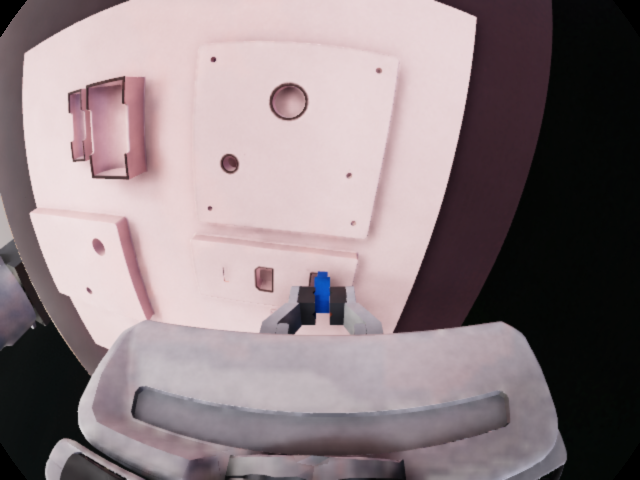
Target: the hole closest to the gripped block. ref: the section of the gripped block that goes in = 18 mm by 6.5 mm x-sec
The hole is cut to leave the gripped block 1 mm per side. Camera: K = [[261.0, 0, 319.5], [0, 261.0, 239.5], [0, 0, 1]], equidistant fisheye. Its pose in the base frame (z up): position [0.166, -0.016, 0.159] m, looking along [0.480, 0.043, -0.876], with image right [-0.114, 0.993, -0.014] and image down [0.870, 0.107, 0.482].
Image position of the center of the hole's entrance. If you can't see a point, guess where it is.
[316, 285]

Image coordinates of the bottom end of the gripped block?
[322, 282]

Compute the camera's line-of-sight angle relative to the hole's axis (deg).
39

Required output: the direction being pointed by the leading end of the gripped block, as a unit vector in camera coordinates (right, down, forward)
[0.03, -0.41, 0.91]

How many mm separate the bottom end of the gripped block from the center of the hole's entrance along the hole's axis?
8 mm

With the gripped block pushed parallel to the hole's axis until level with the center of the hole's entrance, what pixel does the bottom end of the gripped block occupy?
[322, 275]

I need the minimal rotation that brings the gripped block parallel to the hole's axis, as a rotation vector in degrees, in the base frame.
[-1, 4, 0]

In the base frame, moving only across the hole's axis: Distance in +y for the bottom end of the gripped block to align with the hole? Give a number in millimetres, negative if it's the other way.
-4

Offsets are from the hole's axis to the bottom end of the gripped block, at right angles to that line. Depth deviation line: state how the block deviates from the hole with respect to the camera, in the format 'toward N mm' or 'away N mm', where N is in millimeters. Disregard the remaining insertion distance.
toward 9 mm

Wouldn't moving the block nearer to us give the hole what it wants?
No

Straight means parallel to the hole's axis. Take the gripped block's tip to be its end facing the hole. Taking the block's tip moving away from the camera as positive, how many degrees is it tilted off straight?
5°

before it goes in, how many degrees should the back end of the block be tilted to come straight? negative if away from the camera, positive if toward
-5°

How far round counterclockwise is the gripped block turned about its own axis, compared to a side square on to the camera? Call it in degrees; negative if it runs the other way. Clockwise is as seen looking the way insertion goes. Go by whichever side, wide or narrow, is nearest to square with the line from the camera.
2

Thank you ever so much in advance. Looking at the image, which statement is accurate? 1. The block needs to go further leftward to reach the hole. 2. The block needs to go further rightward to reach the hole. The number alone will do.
1

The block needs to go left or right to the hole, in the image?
Left

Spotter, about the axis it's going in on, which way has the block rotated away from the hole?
Counterclockwise

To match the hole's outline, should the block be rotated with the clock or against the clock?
with

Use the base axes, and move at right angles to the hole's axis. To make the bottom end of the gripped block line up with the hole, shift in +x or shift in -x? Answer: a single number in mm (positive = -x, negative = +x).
-10
